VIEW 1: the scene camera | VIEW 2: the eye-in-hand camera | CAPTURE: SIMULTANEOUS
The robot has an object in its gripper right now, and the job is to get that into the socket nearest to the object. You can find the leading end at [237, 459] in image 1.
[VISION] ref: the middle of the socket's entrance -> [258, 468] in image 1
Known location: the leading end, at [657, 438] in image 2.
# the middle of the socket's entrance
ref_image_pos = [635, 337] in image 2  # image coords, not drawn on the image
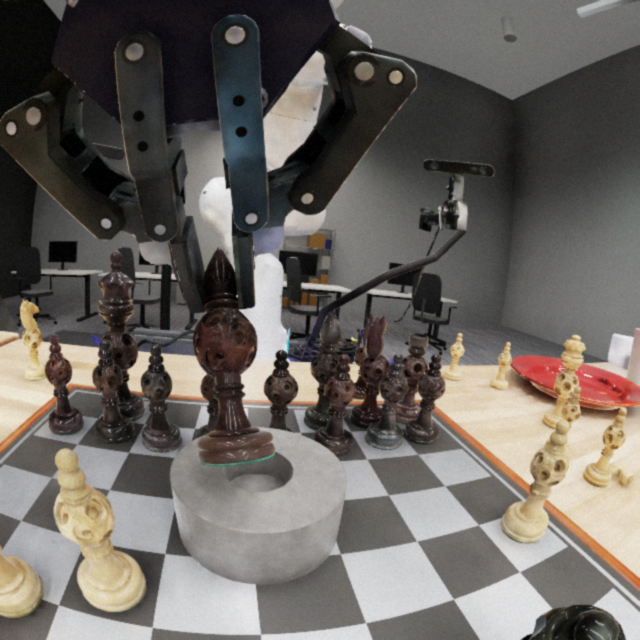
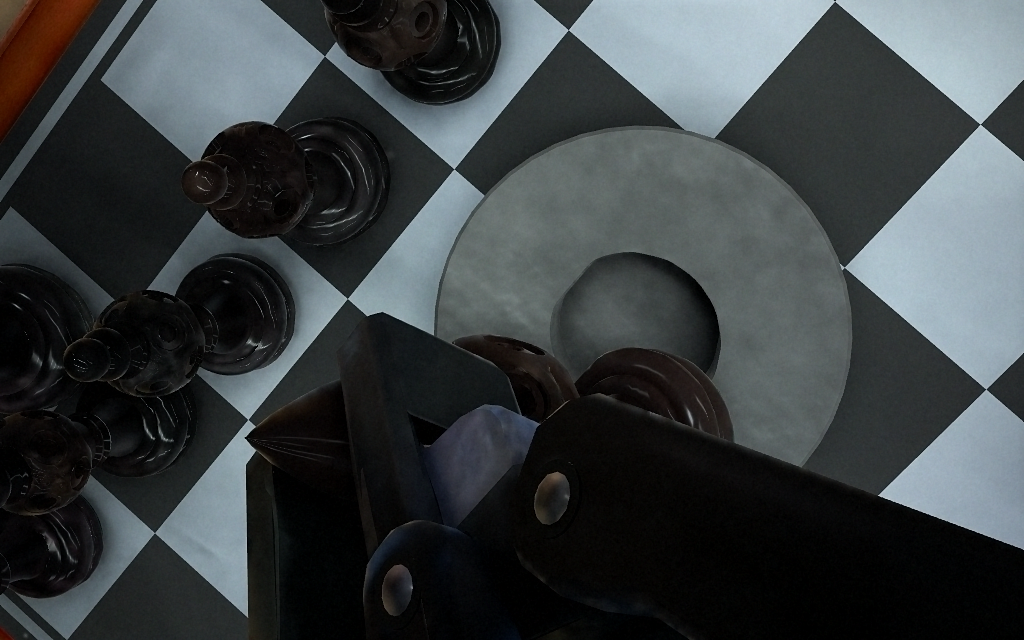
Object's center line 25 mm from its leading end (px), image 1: [229, 397]
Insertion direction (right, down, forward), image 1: [-0.10, 0.98, 0.17]
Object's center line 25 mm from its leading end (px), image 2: [581, 438]
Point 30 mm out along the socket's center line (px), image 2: [625, 363]
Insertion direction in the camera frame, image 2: [0.17, -0.13, 0.98]
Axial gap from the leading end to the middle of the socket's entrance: 14.4 mm
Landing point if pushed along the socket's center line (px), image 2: [660, 420]
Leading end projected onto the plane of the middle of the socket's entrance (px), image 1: [238, 487]
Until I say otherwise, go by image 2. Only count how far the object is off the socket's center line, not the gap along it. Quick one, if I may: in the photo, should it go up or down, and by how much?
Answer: Up, 16.0 mm
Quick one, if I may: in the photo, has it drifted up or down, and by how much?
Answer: Down, 16.0 mm
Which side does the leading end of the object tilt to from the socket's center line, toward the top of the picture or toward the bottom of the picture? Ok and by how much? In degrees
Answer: 11 degrees down
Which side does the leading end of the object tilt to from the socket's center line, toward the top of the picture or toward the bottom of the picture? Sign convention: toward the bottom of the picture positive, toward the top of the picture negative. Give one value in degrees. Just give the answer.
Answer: +11
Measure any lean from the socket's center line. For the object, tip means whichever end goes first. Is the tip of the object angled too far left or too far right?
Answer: Too far right
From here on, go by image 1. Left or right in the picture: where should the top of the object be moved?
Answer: Right
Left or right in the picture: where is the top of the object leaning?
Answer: Left
